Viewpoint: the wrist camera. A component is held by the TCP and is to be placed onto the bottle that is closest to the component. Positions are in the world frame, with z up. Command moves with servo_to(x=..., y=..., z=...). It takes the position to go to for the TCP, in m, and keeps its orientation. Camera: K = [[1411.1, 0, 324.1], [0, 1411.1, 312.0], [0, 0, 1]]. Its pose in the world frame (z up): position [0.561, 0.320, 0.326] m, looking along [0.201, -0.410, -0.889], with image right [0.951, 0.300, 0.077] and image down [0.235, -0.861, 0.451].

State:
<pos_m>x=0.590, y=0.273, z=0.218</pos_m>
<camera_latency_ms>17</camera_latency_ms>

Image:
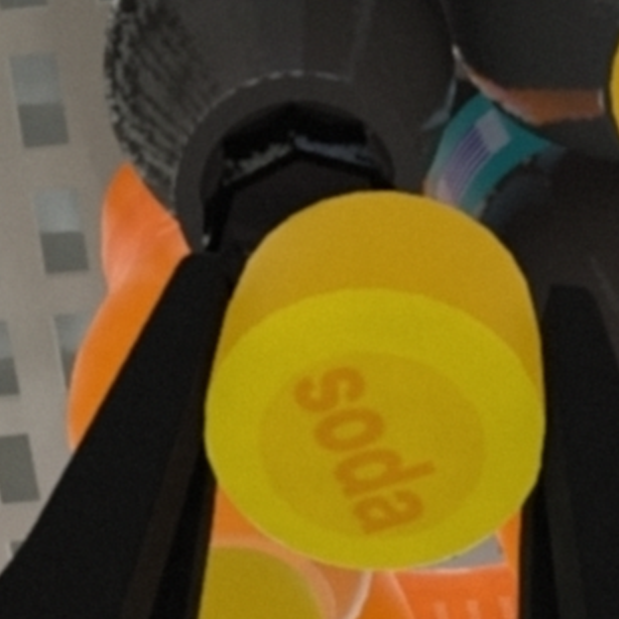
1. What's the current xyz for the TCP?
x=0.590, y=0.273, z=0.218
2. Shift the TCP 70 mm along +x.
servo_to(x=0.660, y=0.273, z=0.218)
